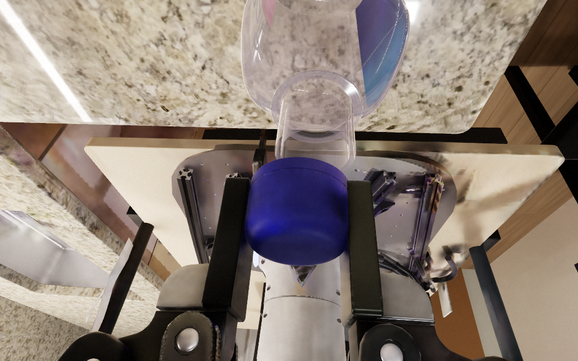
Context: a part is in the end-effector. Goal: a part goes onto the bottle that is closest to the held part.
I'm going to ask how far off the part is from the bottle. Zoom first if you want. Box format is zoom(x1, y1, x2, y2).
zoom(180, 90, 400, 310)
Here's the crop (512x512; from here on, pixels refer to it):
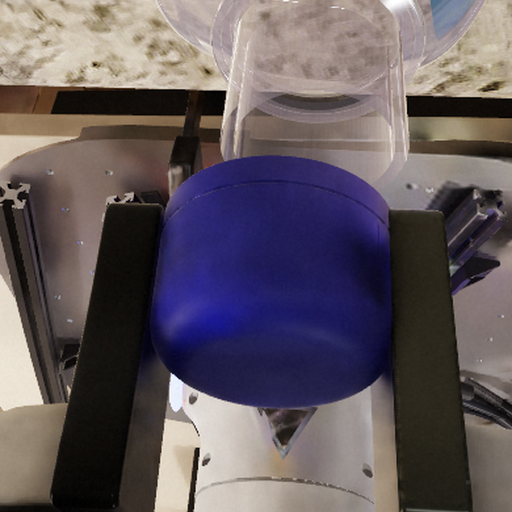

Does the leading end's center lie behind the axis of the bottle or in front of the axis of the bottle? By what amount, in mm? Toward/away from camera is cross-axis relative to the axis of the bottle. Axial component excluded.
6.1 mm behind

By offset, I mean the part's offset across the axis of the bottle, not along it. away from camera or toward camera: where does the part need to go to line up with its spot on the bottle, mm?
toward camera, 6.1 mm

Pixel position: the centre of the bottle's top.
[313, 150]

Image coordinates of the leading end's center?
[278, 229]

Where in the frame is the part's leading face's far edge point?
[277, 287]

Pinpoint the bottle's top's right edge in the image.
[409, 154]

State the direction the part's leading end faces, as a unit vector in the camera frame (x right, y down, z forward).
[0.07, -0.80, 0.60]

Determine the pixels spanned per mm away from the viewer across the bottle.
5.0

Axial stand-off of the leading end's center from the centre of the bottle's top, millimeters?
9.0 mm
